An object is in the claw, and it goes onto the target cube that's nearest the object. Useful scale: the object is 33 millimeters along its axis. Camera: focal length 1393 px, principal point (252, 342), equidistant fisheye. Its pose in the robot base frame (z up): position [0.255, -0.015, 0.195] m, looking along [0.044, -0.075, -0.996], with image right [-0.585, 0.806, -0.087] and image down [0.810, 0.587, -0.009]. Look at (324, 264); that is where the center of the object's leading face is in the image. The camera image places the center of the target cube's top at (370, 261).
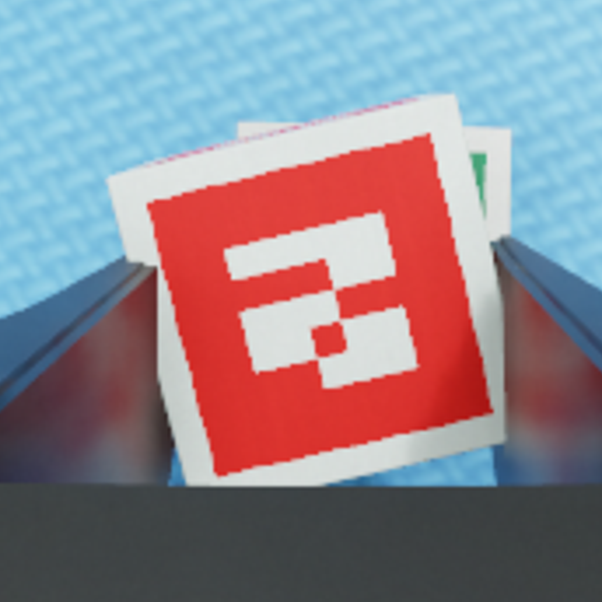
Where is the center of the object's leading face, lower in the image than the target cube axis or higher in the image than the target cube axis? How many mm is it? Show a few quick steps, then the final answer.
Bottom at (324, 264), target cube at (370, 261)
Gap along the axis ≈ 4.1 mm
Pushed straight on, it lands at (326, 267)
Its miss has a component of 5.7 px down in the image
Scale that way ≈ 8.5 px/mm
Offset = 5.7 / 8.5 = 0.7 mm
Answer: 0.7 mm lower
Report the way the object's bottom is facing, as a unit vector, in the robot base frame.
[-0.14, -0.13, -0.98]
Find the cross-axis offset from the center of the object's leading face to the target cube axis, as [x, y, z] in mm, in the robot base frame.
[-3.6, 3.9, 0.0]
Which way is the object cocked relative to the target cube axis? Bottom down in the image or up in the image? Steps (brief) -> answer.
Bottom at (324, 264)
30 mm back along its center line: (321, 304)
If it were straight, that would be at (313, 244)
The difference has a component of 60.1 px down in the image
At about 10.71 px/mm, that's 60.1 / 10.71 = 5.6 mm
Its tail end leans asin(5.6 / 30) = 11° that way, so its bottom points up in the image
Answer: up
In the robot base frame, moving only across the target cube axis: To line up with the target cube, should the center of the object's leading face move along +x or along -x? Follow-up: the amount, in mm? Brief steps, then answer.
Move right ≈ 5.3 mm, along [-0.59, 0.81, 0.00]
Move down in the image ≈ -0.7 mm, along [0.81, 0.59, 0.00]
x: 5.3 × -0.59 + -0.7 × 0.81 = -3.7 mm
Answer: 3.7 mm -x
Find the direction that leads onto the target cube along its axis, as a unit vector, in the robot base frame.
[0.00, 0.00, -1.00]
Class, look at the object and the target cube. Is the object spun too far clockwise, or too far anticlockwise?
anticlockwise
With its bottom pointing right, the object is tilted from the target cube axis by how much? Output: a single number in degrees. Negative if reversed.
-1
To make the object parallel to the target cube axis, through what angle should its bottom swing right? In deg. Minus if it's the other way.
1
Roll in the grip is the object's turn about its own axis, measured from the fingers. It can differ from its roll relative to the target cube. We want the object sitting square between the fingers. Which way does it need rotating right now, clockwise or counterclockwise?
It needs rotating clockwise, by 13°.
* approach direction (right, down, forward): [0.09, 0.01, 1.00]
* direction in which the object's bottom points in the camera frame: [0.06, -0.18, 0.98]
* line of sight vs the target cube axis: 4 degrees
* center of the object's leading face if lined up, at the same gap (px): (370, 258)
